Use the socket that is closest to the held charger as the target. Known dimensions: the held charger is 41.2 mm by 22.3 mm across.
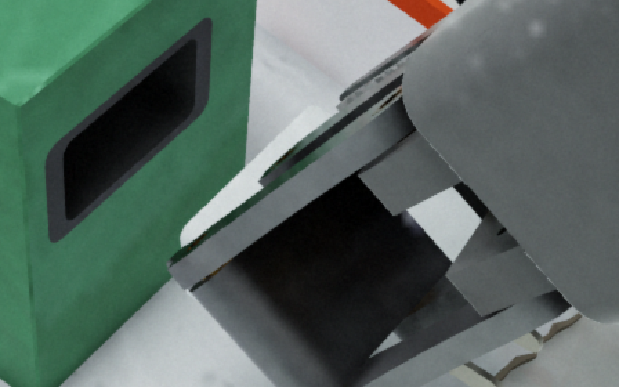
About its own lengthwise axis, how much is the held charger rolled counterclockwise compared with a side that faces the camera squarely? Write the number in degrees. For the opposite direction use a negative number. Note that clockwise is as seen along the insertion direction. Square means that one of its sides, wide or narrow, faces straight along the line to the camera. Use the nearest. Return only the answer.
-30

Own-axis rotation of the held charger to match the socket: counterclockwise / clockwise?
clockwise

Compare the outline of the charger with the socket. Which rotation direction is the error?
Counterclockwise

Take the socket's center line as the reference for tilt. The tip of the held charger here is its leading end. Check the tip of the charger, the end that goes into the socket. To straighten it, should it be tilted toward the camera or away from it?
Toward the camera

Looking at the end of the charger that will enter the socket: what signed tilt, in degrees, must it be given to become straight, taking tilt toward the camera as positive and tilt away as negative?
3°
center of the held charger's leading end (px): (248, 197)
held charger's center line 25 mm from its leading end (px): (350, 262)
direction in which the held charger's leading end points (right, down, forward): [-0.76, -0.47, 0.44]
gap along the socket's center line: 30.4 mm
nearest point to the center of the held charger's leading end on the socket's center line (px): (251, 200)
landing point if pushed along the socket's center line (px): (129, 126)
